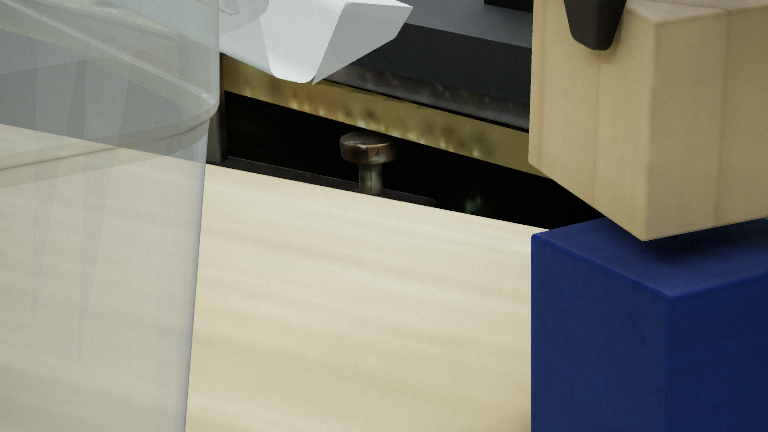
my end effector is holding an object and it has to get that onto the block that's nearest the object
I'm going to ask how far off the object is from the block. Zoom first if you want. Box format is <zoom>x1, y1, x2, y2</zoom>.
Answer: <zoom>358, 0, 768, 410</zoom>
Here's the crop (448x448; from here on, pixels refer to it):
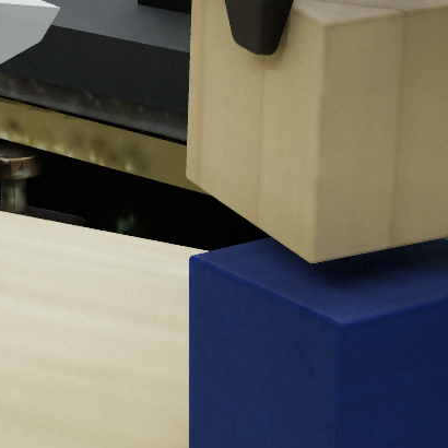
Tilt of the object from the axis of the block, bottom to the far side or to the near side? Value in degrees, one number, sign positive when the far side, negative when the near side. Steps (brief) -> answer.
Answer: Bottom at [351, 201]
30 mm back along its center line: [358, 65]
If it were straight, that would be at [353, 62]
The difference has a component of 2.7 px to the near side
At about 1.26 px/mm, that's 2.7 / 1.26 = 2.1 mm
Its tail end leans asin(2.1 / 30) = 4° that way, so its bottom points to the far side
Answer: +4
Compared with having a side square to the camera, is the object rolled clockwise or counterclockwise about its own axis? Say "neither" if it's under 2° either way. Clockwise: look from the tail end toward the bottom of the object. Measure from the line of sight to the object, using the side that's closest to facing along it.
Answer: Counterclockwise
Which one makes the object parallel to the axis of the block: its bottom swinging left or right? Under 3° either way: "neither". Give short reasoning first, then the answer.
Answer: Bottom at [351, 201]
30 mm back along its center line: [358, 65]
If it were straight, that would be at [353, 62]
The difference has a component of 5.2 px right
At about 4.89 px/mm, that's 5.2 / 4.89 = 1.1 mm
Its tail end leans asin(1.1 / 30) = 2° that way, so its bottom points left
Answer: neither
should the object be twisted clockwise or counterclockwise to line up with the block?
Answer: counterclockwise
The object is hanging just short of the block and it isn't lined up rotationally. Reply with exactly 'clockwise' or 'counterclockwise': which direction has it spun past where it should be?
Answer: clockwise
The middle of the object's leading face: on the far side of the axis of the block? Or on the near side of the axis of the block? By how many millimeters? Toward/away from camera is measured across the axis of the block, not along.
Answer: Far side, 10.3 mm
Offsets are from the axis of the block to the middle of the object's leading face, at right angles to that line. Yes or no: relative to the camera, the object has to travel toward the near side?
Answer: Yes
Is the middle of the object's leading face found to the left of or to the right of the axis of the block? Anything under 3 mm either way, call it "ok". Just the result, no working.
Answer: ok
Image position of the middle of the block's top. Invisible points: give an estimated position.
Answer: [360, 264]
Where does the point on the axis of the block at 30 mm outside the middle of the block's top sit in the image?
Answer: [363, 125]
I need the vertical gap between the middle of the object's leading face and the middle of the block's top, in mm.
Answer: 10.5 mm
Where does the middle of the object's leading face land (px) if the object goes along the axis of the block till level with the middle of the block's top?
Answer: [350, 248]
